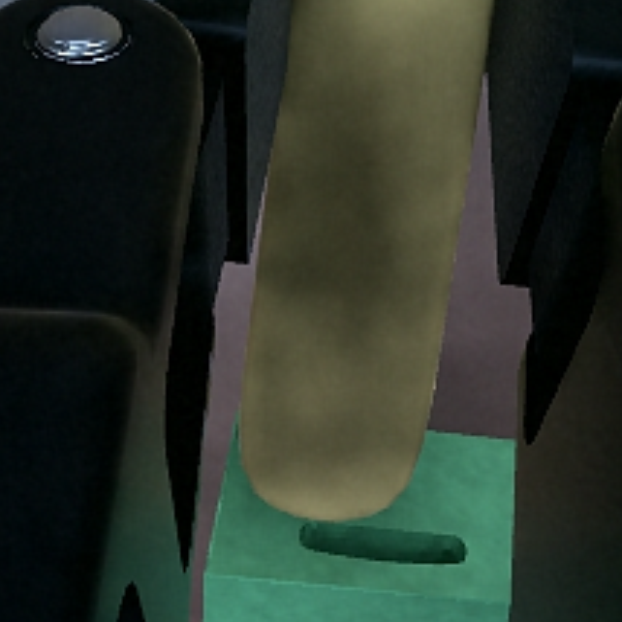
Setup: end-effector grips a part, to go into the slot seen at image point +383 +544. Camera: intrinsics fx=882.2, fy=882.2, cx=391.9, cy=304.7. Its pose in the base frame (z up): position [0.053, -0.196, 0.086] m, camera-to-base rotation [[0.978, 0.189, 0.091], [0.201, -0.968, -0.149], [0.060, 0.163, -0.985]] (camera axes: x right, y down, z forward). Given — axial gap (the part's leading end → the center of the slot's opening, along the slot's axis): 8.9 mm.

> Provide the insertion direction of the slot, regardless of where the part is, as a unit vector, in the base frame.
[0.06, -0.85, -0.52]
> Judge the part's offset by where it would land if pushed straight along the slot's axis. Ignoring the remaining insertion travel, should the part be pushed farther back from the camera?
Yes.
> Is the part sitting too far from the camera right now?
No
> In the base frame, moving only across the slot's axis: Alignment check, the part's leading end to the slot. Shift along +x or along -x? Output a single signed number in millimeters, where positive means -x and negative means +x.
-10
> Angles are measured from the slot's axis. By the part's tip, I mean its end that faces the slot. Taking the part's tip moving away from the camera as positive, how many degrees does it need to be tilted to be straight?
6°
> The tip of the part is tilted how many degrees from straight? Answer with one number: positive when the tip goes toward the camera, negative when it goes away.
+6°
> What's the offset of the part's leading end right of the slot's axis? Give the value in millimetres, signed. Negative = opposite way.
-10
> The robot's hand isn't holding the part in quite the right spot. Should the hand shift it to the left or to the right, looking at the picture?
It should shift it to the right.
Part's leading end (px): [319, 515]
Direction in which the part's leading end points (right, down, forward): [-0.15, 0.81, 0.57]
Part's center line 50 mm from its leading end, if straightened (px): [365, 231]
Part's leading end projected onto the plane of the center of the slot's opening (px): [314, 550]
